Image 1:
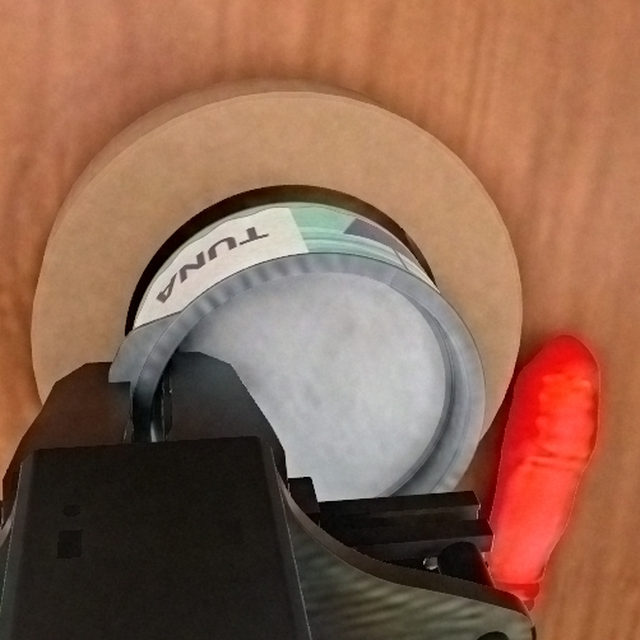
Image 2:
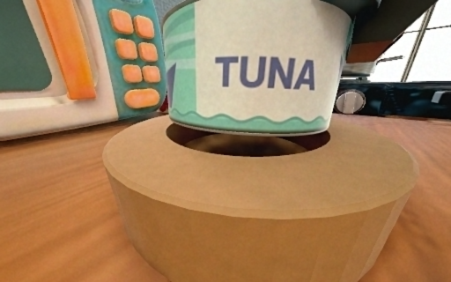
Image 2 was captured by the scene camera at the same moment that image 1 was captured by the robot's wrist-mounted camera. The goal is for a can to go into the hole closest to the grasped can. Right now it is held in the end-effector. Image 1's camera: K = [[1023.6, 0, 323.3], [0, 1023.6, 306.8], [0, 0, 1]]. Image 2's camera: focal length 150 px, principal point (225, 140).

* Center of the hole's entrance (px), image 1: (287, 342)
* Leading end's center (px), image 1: (287, 346)
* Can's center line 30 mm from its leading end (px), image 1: (312, 416)
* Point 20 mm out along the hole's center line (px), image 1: (302, 380)
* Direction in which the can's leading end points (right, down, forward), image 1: [-0.19, -0.40, 0.90]
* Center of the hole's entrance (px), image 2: (243, 124)
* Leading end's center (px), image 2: (244, 119)
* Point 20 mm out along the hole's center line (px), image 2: (245, 78)
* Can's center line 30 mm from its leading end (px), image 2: (249, 45)
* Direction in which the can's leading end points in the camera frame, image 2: [-0.02, 0.96, 0.29]
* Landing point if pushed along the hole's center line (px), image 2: (244, 124)
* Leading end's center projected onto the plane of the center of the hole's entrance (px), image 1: (285, 342)
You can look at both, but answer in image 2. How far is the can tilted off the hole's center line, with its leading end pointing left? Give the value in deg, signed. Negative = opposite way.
1
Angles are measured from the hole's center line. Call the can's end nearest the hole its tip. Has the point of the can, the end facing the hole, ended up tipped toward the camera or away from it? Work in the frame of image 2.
Toward the camera
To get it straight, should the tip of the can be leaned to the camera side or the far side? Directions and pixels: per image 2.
Lean it 3° to the far side.
